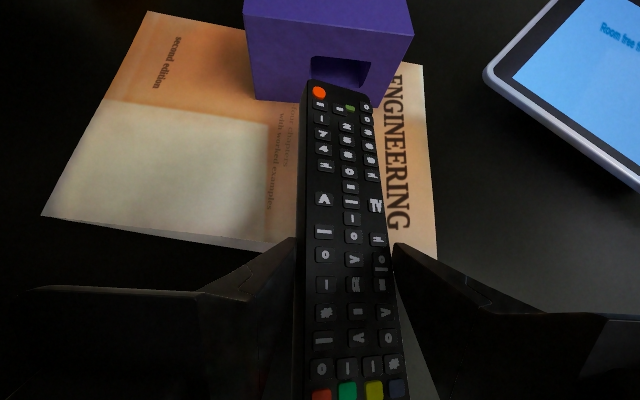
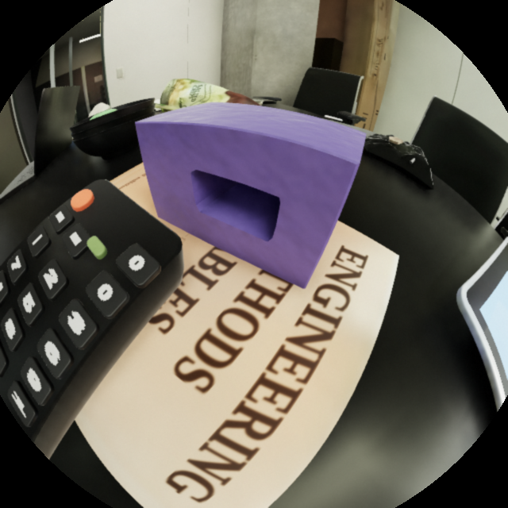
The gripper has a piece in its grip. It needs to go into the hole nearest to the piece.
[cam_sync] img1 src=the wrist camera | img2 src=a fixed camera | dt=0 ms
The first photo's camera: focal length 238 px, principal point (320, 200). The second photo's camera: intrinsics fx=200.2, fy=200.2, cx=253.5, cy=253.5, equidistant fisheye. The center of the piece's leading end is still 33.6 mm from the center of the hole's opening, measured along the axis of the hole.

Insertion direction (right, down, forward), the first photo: [-0.02, -0.93, 0.37]
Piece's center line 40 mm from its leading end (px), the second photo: (43, 323)
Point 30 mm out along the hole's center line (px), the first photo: (341, 107)
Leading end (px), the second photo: (142, 223)
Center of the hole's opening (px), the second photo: (230, 204)
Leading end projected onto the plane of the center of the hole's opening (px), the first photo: (331, 56)
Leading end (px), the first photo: (333, 97)
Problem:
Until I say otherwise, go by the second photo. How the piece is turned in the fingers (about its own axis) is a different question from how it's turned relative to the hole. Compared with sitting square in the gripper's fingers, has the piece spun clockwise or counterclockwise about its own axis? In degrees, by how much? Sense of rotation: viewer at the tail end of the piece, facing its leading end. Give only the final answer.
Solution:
Clockwise, 20°
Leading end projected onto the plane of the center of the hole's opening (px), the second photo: (214, 174)
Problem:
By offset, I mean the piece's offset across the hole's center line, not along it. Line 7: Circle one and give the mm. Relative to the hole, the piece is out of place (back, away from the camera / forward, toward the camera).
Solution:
Forward, toward the camera, 2.7 mm
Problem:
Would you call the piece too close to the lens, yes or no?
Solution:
Yes
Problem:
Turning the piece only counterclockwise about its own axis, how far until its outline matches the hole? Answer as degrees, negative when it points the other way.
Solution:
13
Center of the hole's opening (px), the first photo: (338, 73)
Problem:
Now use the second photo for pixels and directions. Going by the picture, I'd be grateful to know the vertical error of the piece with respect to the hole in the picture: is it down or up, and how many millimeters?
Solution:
Up, 13.2 mm
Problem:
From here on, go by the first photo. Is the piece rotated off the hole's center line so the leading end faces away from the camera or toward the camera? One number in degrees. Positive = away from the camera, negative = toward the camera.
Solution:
-1
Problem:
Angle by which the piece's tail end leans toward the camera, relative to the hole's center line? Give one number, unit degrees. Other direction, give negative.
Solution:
-1
